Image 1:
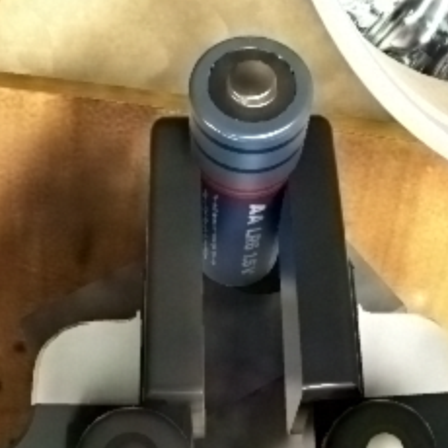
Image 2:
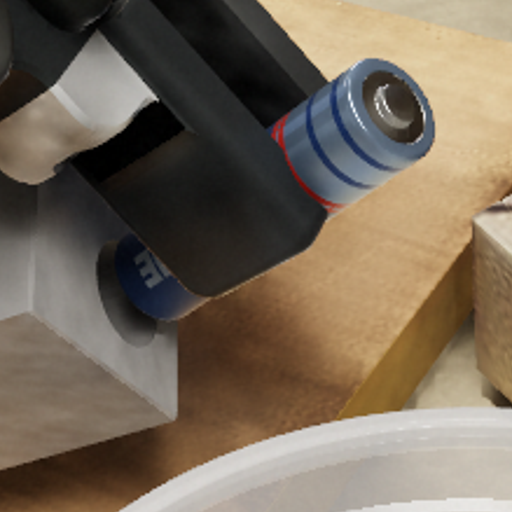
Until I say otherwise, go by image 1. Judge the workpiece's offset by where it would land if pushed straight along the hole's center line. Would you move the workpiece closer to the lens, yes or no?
Yes

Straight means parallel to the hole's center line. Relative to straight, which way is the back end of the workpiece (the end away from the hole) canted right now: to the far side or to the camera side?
Camera side

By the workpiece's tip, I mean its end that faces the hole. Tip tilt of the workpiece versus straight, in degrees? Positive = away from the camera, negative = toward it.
+21°

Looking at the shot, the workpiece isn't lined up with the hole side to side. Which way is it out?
Left

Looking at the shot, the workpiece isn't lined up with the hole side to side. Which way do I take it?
Right

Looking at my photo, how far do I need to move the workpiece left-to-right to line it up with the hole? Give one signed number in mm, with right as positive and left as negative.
+4.3 mm

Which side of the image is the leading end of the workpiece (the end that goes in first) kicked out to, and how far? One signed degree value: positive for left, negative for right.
8°

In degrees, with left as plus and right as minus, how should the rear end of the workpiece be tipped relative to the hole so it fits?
+8°
